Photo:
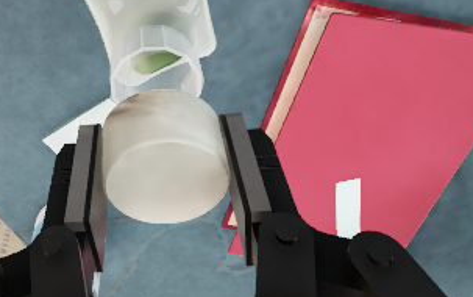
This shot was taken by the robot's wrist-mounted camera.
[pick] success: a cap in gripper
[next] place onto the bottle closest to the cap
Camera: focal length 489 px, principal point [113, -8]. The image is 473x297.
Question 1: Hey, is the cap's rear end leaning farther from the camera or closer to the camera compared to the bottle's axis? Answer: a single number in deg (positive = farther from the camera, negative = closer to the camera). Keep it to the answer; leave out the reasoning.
7
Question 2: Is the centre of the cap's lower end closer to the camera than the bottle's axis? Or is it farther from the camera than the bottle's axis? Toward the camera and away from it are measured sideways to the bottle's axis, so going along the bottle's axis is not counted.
farther
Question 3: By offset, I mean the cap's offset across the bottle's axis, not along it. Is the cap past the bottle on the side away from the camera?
Yes
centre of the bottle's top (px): [155, 85]
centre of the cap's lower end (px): [160, 134]
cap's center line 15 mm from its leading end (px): [165, 171]
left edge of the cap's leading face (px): [102, 139]
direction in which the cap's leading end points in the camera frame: [0.00, -0.50, 0.86]
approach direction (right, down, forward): [0.02, -0.40, 0.92]
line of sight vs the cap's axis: 47°
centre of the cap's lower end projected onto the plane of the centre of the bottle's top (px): [157, 100]
